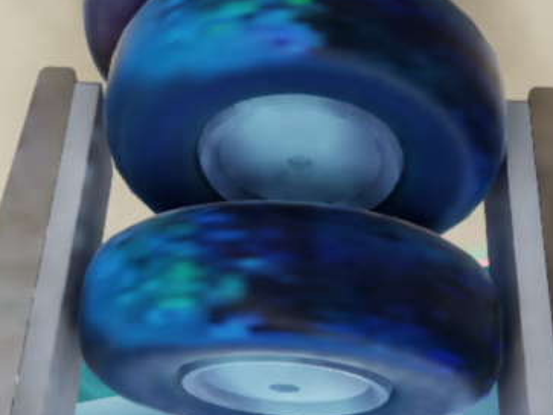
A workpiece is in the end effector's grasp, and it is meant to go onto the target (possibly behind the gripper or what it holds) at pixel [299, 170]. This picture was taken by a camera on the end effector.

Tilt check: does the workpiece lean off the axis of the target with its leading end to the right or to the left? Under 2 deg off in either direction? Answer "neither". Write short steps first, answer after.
Leading end at (290, 263)
10 mm back along its center line: (286, 354)
If it were straight, that would be at (285, 345)
The difference has a component of 1.9 px to the right
At about 9.68 px/mm, that's 1.9 / 9.68 = 0.2 mm
Its back end leans asin(0.2 / 10) = 1° that way, so its leading end points to the left
Final answer: neither
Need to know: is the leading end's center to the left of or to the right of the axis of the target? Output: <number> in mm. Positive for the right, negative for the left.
-0.2
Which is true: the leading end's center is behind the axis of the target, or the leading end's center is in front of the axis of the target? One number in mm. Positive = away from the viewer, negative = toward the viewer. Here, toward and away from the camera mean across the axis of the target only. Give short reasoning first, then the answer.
Leading end at (290, 263), target at (299, 170)
Gap along the axis ≈ 6.9 mm
Pushed straight on, it lands at (294, 211)
Its miss has a component of 41.4 px away from the viewer
Scale that way ≈ 5.44 px/mm
Offset = 41.4 / 5.44 = 7.6 mm
Final answer: 7.6
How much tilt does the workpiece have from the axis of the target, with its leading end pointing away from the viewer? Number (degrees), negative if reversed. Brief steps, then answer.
If it were straight, the workpiece would be seen about 57° from end-on
It's seen about 70° from end-on
Its back end leans 70 - 57 = 13° away from the viewer, so its leading end points toward the viewer
Final answer: -13
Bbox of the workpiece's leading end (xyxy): [104, 190, 483, 322]
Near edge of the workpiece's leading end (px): (296, 190)
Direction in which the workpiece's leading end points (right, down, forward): [0.09, -0.87, 0.48]
